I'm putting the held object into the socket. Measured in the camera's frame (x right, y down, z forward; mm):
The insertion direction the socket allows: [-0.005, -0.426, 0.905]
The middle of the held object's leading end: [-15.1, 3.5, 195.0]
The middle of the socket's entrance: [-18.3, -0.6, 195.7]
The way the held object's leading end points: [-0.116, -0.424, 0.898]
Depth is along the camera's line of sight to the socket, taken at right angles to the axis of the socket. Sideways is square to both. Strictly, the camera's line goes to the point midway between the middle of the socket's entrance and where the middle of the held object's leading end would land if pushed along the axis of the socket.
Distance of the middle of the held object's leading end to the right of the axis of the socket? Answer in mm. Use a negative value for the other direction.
+3.8

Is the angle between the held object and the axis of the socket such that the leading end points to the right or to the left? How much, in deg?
left, 6°

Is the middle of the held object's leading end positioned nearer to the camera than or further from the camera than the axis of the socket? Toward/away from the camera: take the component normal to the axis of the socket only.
further
